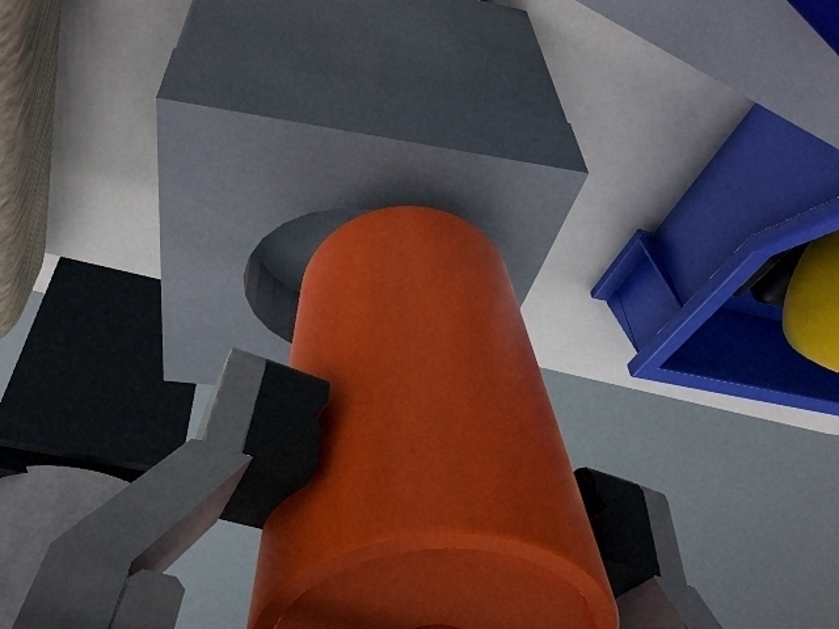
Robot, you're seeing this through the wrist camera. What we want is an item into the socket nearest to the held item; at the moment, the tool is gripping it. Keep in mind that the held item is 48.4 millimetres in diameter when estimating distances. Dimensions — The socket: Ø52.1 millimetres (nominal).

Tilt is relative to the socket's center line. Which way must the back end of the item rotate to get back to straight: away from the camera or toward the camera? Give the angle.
Away from the camera, 14.5°
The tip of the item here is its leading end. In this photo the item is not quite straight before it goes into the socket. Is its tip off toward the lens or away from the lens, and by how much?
Away from the lens, 14.5°
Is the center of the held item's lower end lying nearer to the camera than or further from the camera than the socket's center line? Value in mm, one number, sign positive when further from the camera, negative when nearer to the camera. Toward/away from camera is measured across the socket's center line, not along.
-10
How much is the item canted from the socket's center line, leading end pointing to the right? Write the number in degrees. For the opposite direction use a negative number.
0.5
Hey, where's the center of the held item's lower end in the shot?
[406, 300]
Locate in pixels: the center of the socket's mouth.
[349, 289]
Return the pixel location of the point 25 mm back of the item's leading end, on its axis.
[411, 366]
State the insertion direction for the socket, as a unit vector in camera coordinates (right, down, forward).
[-0.06, -0.74, 0.67]
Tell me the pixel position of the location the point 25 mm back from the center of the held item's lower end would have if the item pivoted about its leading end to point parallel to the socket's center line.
[412, 387]
